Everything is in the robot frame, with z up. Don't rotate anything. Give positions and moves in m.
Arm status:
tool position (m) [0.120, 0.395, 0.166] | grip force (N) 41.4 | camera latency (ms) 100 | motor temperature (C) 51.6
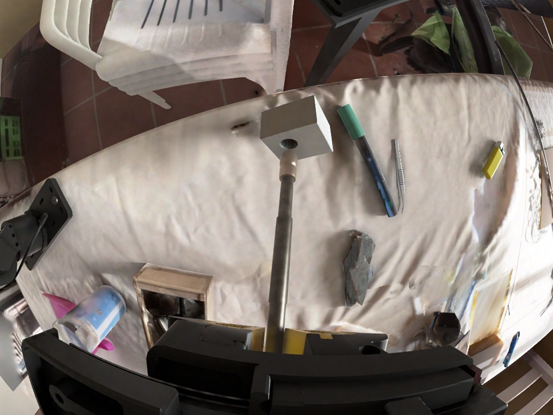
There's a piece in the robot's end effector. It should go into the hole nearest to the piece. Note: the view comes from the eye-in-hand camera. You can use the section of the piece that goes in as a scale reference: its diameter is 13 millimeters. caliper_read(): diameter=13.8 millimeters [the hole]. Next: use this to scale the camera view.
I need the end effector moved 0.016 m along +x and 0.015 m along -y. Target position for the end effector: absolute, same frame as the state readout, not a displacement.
[0.136, 0.380, 0.166]
